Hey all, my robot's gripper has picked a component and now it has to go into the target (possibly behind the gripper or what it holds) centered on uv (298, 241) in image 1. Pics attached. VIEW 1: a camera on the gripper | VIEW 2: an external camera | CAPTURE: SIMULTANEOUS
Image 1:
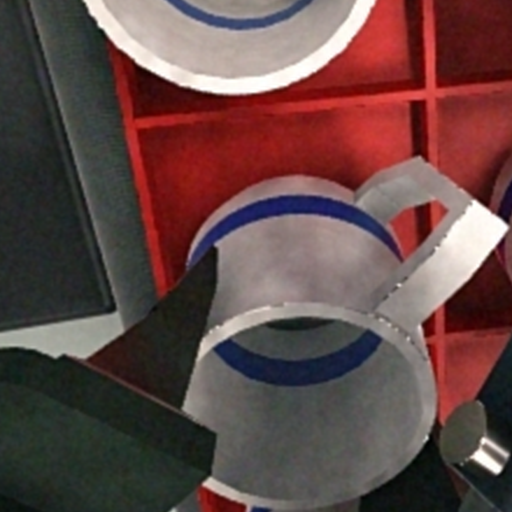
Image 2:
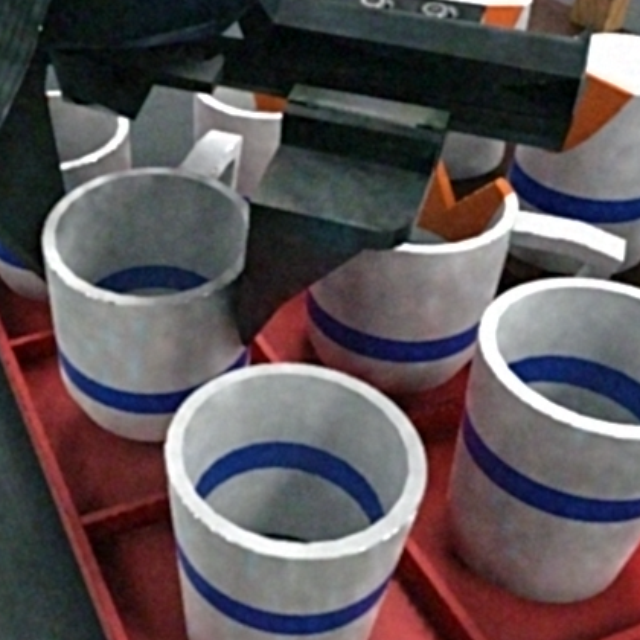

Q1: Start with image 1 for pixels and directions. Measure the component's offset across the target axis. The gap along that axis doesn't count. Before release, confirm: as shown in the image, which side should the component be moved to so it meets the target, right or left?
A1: Right

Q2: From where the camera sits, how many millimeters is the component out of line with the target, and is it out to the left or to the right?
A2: 0.8 mm, to the left

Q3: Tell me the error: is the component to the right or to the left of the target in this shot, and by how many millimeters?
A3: To the left, 0.8 millimeters

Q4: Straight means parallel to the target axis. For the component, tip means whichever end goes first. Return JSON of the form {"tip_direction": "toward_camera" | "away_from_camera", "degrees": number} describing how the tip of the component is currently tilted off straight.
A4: {"tip_direction": "toward_camera", "degrees": 4}

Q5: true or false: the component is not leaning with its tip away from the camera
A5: true
